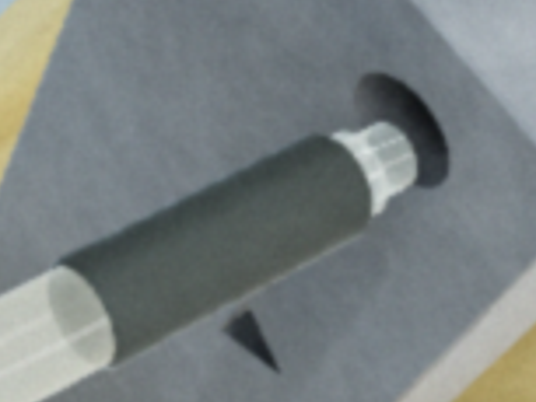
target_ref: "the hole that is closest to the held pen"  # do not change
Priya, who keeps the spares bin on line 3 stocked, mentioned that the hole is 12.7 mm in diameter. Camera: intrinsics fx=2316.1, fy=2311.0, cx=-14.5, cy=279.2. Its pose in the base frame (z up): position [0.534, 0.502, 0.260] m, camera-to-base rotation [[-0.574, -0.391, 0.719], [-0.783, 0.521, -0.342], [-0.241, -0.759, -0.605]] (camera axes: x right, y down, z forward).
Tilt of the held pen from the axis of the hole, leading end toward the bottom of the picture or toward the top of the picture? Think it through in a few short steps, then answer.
Leading end at [392, 154]
30 mm back along its center line: [143, 284]
If it were straight, that would be at [150, 322]
The difference has a component of 35.3 px toward the top of the picture
At about 11.23 px/mm, that's 35.3 / 11.23 = 3.1 mm
Its back end leans asin(3.1 / 30) = 6° that way, so its leading end points toward the bottom of the picture
Final answer: down
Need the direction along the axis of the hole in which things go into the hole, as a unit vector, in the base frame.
[0.00, -1.00, 0.00]
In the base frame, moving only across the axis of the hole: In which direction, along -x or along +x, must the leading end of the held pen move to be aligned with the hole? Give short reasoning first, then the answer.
Move toward the bottom of the picture ≈ -1.4 mm, along [-0.69, 0.00, -0.73]
Move to the far side ≈ 1.0 mm, along [0.73, 0.00, -0.69]
x: -1.4 × -0.69 + 1.0 × 0.73 = 1.7 mm
Final answer: +x
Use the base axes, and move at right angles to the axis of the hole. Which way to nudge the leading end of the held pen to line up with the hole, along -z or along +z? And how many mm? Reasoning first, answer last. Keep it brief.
Move toward the bottom of the picture ≈ -1.4 mm, along [-0.69, 0.00, -0.73]
Move to the far side ≈ 1.0 mm, along [0.73, 0.00, -0.69]
z: -1.4 × -0.73 + 1.0 × -0.69 = 0.3 mm
Final answer: 0.3 mm +z
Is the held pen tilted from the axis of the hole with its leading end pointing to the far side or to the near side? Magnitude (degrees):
6° to the far side
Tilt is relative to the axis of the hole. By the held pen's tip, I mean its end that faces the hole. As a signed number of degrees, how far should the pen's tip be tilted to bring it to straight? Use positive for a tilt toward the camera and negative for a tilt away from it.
+6°
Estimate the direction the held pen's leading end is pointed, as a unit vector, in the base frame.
[0.00, -0.99, -0.14]
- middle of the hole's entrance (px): [401, 130]
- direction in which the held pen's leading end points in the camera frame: [0.81, -0.41, 0.42]
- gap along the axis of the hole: 2.9 mm
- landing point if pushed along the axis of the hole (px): [414, 139]
